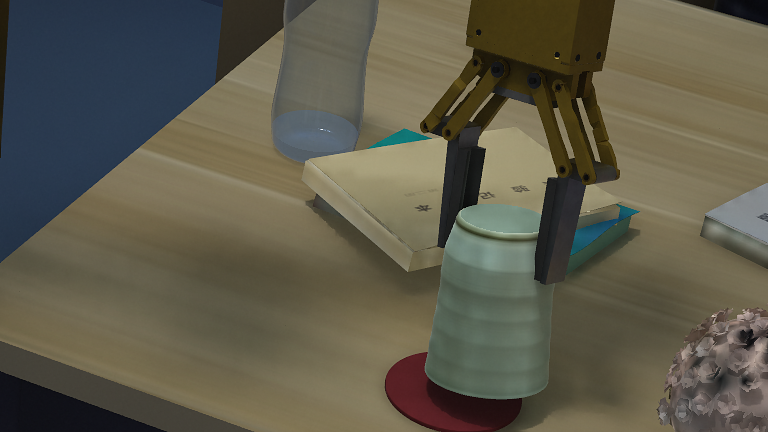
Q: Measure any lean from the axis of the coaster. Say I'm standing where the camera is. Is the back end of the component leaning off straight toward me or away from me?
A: Away
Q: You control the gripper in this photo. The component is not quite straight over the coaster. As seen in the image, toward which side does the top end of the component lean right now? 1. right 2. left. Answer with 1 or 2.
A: 2
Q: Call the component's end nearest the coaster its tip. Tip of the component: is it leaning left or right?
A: Right.
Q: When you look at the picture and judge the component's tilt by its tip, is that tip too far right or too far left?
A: The tip is too far right.
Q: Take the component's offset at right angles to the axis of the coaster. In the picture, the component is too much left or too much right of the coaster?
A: Too much right
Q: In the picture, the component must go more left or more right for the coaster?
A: More left
